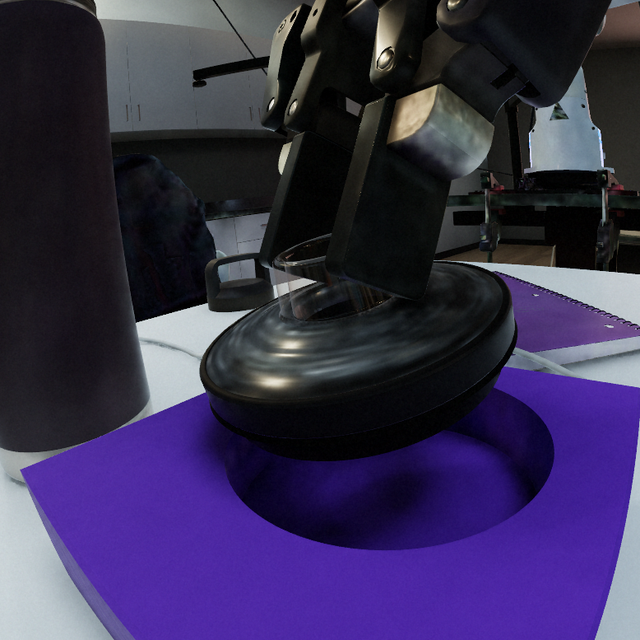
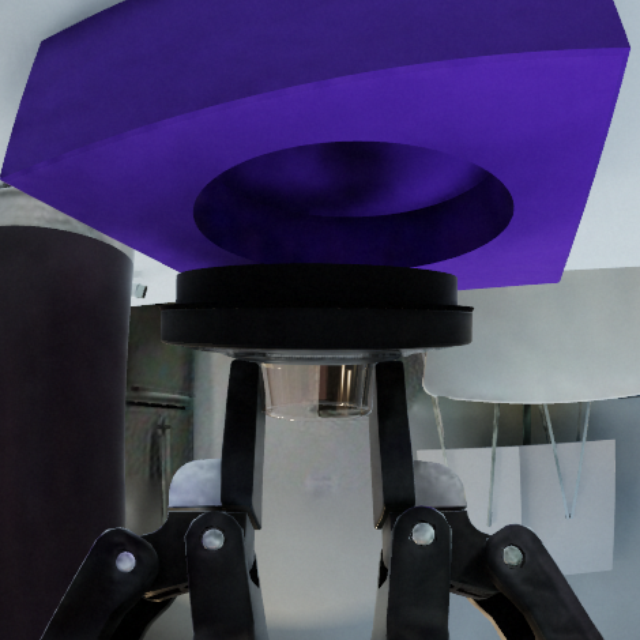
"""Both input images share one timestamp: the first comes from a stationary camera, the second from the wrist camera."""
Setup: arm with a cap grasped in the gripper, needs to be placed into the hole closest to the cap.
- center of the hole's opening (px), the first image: (389, 434)
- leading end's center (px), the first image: (364, 369)
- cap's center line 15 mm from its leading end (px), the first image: (350, 316)
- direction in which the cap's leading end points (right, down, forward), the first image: [0.29, 0.90, 0.34]
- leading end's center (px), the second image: (316, 278)
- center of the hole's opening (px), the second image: (353, 224)
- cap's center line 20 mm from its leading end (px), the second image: (316, 358)
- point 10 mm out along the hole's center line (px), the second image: (354, 261)
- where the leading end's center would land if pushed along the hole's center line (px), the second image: (317, 224)
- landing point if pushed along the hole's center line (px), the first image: (367, 420)

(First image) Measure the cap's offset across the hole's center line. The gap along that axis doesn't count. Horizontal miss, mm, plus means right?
-5.6 mm

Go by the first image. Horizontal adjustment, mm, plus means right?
5.6 mm

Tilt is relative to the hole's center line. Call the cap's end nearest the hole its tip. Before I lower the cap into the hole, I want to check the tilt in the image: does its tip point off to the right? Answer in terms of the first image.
Yes

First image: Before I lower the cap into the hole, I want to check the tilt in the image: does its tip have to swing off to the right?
No

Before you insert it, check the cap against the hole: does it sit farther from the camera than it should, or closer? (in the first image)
Farther

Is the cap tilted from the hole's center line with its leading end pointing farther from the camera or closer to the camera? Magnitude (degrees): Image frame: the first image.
7° farther
